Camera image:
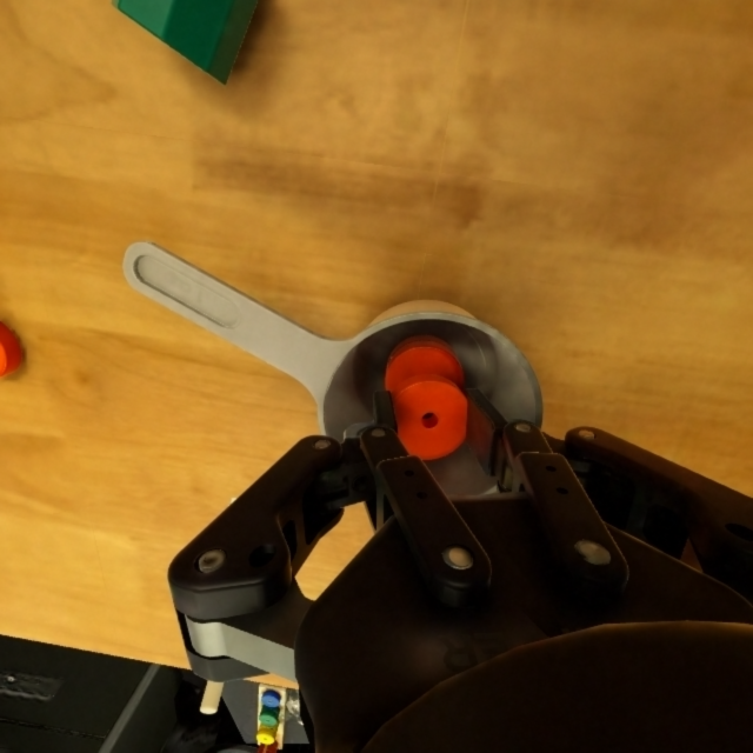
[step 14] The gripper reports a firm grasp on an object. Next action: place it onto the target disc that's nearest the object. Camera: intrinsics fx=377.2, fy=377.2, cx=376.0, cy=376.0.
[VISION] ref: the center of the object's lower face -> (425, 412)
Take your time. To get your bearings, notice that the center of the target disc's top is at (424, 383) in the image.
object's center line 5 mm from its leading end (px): (427, 417)
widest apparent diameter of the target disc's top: 80 px
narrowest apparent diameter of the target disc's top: 73 px
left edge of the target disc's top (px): (384, 386)
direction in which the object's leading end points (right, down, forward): [-0.05, -0.30, 0.95]
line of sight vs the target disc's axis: 23°
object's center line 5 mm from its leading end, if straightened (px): (425, 417)
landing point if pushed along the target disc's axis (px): (424, 401)

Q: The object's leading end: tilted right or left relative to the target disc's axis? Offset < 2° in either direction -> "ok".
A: left

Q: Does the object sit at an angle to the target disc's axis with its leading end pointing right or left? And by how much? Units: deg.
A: 9° left

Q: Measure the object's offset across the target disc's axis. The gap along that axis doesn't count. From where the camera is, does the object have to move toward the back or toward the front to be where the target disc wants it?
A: front

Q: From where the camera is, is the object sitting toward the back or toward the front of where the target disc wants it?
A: back
